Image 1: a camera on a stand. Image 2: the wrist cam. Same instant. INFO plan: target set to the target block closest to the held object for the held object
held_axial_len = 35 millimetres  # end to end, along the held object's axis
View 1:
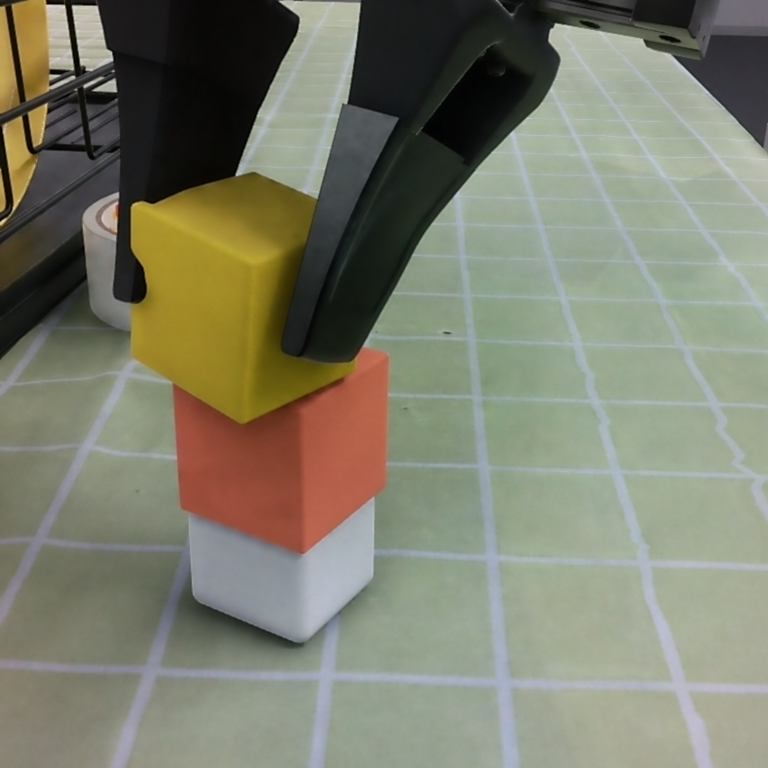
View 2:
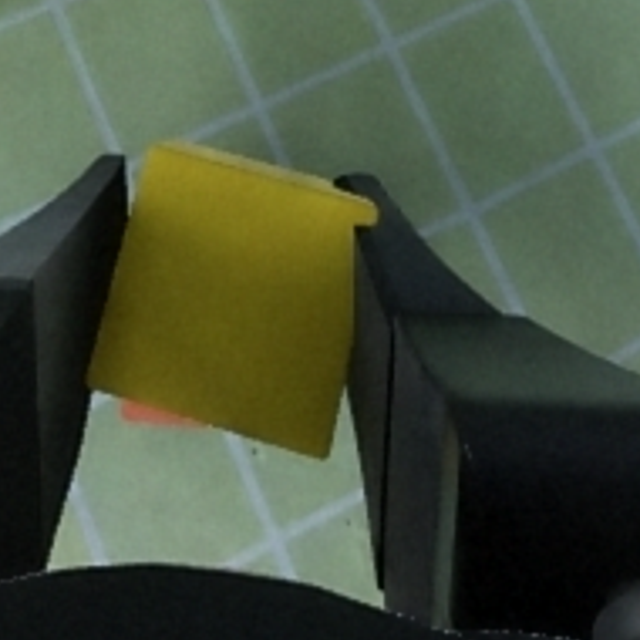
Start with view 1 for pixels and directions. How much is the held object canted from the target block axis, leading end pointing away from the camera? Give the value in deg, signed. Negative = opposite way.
5.2
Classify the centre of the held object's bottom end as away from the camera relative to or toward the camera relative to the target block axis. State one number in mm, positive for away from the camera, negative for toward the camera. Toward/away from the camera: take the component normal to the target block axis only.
-9
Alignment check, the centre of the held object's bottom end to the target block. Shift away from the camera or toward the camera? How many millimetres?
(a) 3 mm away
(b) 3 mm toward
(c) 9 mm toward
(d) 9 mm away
d
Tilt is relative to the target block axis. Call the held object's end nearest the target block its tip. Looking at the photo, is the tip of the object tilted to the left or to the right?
To the left.
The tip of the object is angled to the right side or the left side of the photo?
It is angled to the left side.
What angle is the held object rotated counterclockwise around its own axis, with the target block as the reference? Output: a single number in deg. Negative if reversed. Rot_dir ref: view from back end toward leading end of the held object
-9.2
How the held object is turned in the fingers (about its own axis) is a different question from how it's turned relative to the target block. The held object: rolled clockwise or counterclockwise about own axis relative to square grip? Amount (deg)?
Clockwise, 12.3°
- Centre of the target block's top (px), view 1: (282, 360)
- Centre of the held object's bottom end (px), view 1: (244, 365)
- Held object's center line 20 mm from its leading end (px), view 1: (248, 280)
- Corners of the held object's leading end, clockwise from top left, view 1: (129, 358), (246, 313), (357, 372), (241, 427)
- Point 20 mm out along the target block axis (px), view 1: (280, 275)
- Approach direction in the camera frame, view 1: [-0.02, 0.90, 0.43]
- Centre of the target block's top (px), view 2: (226, 324)
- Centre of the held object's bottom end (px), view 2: (239, 255)
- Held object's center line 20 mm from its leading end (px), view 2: (237, 276)
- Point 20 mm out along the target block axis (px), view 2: (236, 359)
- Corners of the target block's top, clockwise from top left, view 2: (141, 213), (328, 229), (315, 439), (118, 424)
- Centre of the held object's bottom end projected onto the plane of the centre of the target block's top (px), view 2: (238, 252)
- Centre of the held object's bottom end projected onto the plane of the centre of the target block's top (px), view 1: (244, 379)
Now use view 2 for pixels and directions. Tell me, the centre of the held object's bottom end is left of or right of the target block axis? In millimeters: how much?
Right, 2 mm
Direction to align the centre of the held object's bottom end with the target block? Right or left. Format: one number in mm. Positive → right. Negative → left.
-2
